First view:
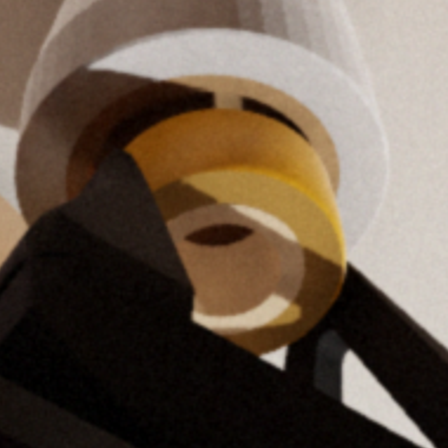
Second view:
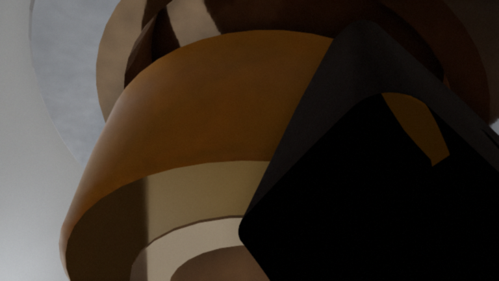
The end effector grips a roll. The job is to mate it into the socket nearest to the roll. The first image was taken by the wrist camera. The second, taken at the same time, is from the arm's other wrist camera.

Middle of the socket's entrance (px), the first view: [203, 183]
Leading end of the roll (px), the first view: [216, 203]
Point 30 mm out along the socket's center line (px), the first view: [211, 309]
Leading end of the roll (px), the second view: [271, 169]
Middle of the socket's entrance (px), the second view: [279, 129]
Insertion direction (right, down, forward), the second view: [0.19, -0.66, 0.72]
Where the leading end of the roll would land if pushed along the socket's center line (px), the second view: [277, 141]
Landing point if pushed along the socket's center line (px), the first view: [214, 182]
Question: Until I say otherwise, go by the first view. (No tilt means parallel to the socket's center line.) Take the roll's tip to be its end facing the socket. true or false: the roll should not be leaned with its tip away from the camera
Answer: true
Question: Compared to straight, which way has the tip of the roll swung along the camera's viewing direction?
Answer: Away from the camera
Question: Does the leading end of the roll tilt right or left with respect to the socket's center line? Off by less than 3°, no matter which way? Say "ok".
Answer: ok
